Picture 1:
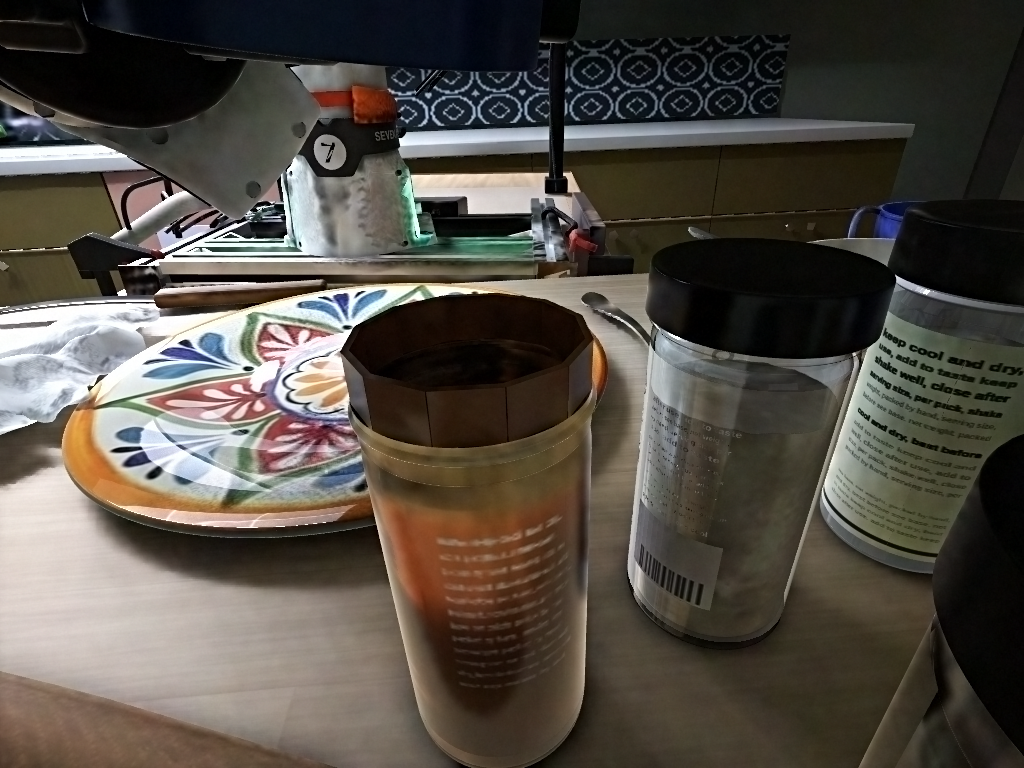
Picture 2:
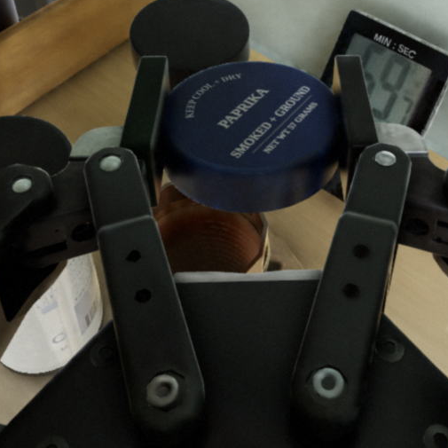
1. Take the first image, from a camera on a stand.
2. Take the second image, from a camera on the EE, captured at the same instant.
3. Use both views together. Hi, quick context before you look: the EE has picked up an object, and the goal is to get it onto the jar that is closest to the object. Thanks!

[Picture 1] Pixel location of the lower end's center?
(336, 44)
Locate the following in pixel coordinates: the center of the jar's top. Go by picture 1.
(468, 332)
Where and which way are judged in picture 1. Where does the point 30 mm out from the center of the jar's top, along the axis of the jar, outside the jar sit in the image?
(454, 147)
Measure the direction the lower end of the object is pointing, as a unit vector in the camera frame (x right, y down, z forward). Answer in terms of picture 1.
[-0.10, 0.82, 0.56]
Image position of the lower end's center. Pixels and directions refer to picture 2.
(251, 148)
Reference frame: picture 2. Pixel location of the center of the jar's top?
(200, 229)
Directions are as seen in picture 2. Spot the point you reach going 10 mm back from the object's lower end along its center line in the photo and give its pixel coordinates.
(250, 120)
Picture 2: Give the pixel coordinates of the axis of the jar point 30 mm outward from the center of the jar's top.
(197, 170)
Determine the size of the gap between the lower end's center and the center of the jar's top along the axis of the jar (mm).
42.8
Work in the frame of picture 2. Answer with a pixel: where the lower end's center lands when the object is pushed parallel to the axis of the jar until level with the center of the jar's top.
(248, 234)
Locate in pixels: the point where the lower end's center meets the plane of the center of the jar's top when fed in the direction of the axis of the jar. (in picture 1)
(386, 356)
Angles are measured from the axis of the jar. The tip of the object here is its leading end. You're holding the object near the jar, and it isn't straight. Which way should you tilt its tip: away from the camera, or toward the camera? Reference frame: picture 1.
toward
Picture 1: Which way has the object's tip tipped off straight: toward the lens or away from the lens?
Away from the lens, by 8°.
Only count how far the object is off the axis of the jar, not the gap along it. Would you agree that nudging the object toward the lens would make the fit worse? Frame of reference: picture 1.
Yes
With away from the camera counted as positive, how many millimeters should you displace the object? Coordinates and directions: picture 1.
6.8 mm
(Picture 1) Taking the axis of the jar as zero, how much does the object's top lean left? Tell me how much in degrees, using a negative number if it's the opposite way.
-6
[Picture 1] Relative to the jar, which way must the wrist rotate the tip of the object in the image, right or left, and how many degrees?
Right, 6 degrees
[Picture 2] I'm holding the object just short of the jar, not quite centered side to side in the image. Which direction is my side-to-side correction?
Leftward.
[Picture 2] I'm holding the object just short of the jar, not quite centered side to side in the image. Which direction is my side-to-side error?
Rightward.
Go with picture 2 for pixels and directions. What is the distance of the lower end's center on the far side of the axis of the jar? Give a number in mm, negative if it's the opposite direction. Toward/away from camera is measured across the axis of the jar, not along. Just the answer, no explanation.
-2.6
